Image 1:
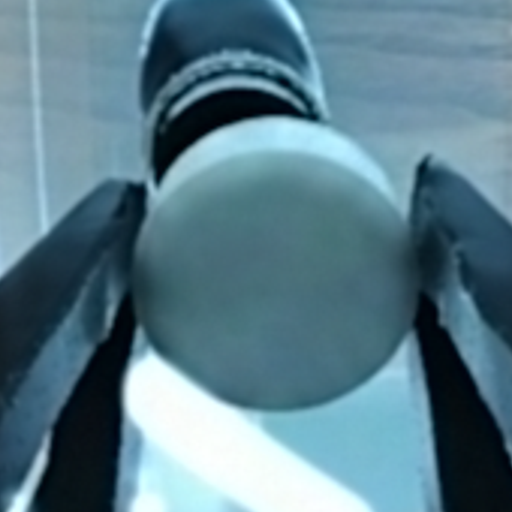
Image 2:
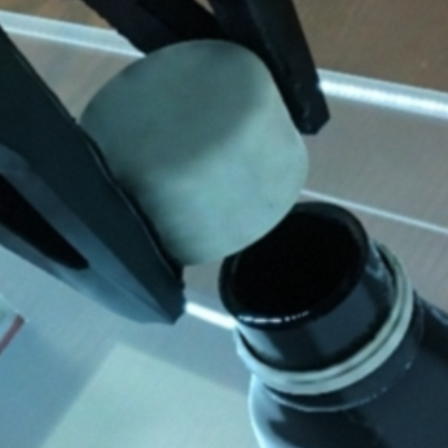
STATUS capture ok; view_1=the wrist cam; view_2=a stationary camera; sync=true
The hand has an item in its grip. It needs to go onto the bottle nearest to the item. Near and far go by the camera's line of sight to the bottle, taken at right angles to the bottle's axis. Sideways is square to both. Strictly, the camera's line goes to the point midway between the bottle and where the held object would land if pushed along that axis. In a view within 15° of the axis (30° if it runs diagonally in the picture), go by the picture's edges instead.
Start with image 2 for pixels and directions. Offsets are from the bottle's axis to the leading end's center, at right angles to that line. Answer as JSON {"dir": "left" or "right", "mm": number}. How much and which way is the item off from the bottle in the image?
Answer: {"dir": "left", "mm": 4}
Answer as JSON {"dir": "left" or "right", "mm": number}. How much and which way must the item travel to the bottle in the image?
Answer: {"dir": "right", "mm": 4}
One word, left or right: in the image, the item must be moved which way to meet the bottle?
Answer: right
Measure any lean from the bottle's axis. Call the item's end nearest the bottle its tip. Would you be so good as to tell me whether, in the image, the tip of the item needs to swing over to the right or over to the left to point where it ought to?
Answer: It needs to swing 4.1° over to the right.
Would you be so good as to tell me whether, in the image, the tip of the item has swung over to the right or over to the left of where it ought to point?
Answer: It has swung 4.1° over to the left.
